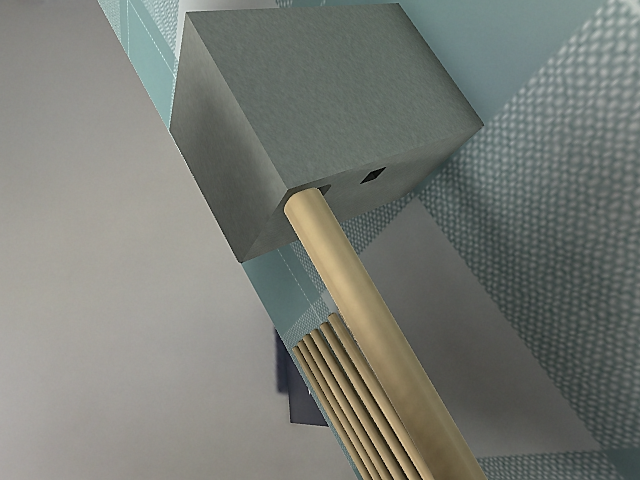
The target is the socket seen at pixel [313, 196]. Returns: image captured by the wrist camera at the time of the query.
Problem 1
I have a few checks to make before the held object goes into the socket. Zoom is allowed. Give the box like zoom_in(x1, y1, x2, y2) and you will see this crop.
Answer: zoom_in(160, 110, 460, 410)
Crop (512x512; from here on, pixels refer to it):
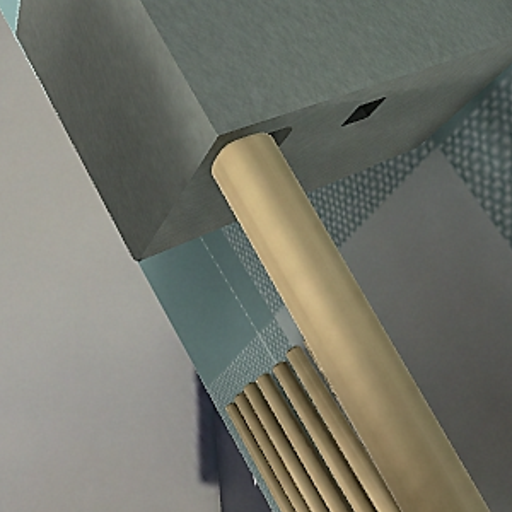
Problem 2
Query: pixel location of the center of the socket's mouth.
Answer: [261, 147]
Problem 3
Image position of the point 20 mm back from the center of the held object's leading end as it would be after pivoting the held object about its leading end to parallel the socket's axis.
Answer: [346, 337]
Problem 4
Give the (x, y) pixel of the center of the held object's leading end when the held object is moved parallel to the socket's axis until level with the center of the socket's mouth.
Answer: [231, 137]
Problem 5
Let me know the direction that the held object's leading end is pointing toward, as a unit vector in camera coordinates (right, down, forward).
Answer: [-0.48, -0.85, 0.20]
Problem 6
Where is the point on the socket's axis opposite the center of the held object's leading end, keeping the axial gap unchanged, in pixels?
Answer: [267, 158]
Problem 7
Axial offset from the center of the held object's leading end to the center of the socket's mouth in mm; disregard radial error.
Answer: 1.4 mm
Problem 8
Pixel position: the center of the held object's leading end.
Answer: [238, 149]
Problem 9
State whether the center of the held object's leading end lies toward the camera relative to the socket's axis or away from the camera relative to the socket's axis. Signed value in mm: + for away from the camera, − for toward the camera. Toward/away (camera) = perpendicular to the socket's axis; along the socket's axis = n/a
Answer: -7.8
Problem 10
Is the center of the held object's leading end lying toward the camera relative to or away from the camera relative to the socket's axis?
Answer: toward
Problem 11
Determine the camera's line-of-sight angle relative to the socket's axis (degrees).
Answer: 73
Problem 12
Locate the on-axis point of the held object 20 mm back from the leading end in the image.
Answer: [345, 338]
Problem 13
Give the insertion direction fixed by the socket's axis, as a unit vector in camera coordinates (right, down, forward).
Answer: [-0.49, -0.85, 0.19]
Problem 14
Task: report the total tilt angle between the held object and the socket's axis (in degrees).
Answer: 1
